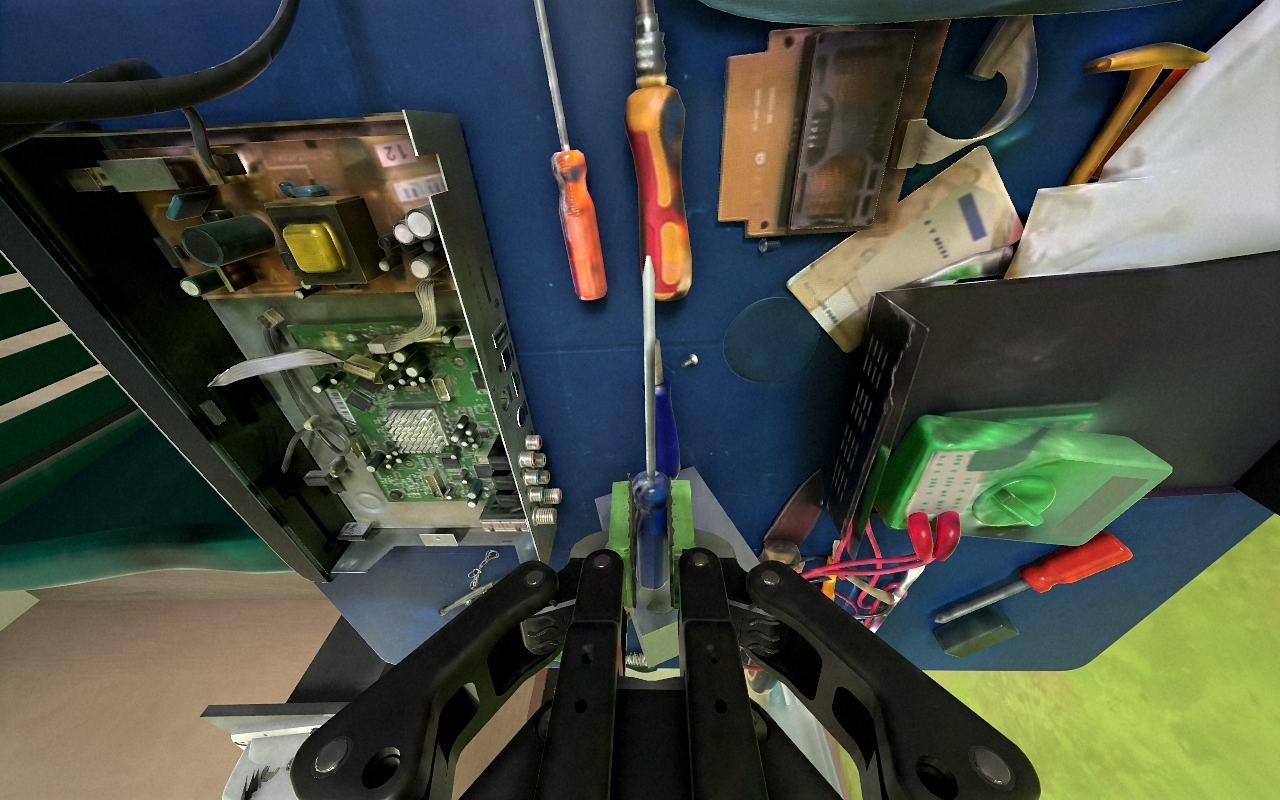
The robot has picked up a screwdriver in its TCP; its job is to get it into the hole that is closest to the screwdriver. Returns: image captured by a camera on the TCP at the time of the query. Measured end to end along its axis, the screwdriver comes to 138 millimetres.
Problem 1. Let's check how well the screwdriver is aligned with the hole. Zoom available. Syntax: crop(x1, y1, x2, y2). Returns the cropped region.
crop(560, 440, 770, 650)
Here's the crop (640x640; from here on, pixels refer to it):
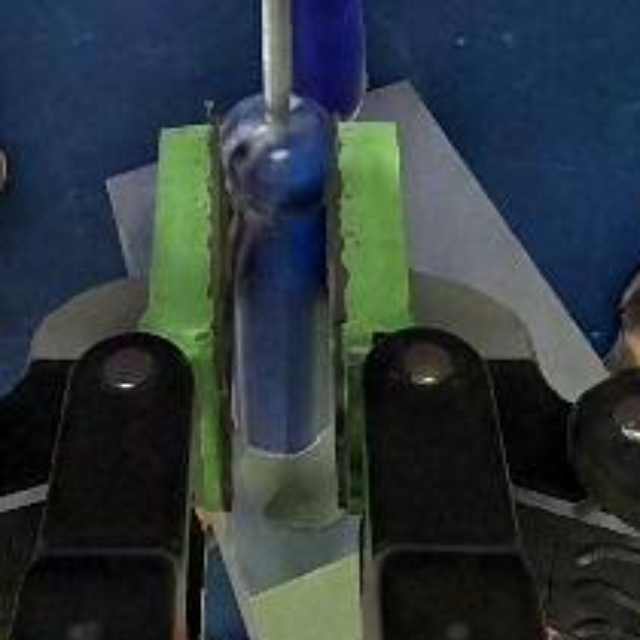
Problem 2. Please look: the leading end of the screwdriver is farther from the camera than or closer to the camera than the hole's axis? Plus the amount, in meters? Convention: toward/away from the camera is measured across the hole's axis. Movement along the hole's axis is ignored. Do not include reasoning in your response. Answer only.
closer, 0.0026 m
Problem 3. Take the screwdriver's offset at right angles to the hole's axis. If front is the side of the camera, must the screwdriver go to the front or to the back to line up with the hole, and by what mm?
To the back, 2.6 mm.
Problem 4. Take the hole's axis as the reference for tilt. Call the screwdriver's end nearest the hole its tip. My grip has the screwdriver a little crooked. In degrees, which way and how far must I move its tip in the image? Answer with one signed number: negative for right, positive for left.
-5°
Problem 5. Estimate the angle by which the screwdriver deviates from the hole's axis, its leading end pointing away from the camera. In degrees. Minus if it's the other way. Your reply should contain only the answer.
0
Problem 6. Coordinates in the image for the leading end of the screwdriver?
(281, 417)
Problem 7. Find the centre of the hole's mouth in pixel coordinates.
(303, 467)
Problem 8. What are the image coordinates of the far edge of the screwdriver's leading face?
(275, 375)
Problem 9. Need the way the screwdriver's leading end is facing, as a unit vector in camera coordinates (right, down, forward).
[0.02, 0.84, 0.55]
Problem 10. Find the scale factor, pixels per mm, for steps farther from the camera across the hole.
6.2
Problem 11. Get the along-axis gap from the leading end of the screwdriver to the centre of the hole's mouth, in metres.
0.0183 m
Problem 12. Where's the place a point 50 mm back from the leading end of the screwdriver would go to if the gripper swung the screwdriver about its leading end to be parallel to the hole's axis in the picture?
(247, 182)
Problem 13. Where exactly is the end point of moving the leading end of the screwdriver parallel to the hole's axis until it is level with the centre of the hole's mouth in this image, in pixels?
(291, 486)
